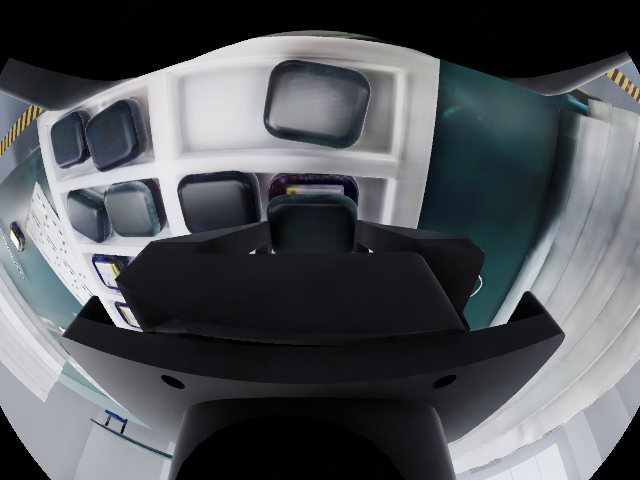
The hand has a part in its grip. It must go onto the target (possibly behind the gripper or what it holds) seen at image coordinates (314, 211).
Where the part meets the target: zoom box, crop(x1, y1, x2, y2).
crop(250, 160, 400, 310)
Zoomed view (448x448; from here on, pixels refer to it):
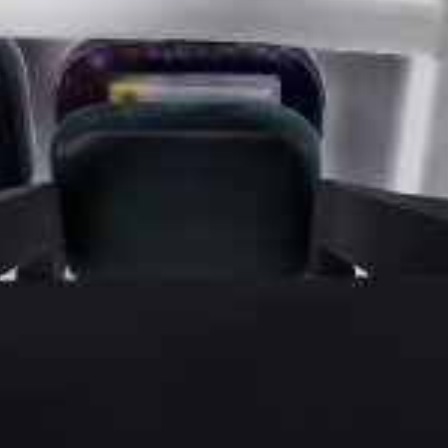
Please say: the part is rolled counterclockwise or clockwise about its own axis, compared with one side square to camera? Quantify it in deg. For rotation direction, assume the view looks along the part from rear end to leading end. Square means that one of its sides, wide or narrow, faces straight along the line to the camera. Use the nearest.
Counterclockwise, 9.1°
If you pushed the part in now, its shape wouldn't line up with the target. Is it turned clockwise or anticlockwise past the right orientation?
It's turned anticlockwise past it.
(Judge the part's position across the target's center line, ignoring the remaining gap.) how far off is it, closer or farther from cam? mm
farther, 8.5 mm
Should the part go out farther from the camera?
No
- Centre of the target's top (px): (192, 154)
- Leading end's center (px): (185, 205)
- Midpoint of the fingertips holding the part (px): (185, 214)
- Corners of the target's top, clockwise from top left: (104, 79), (281, 82), (273, 224), (111, 221)
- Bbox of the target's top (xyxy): [104, 79, 281, 224]
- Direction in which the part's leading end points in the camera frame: [0.04, -0.52, 0.85]
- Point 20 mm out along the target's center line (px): (187, 210)
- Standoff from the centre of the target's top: 2.8 mm
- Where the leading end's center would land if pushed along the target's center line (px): (186, 198)
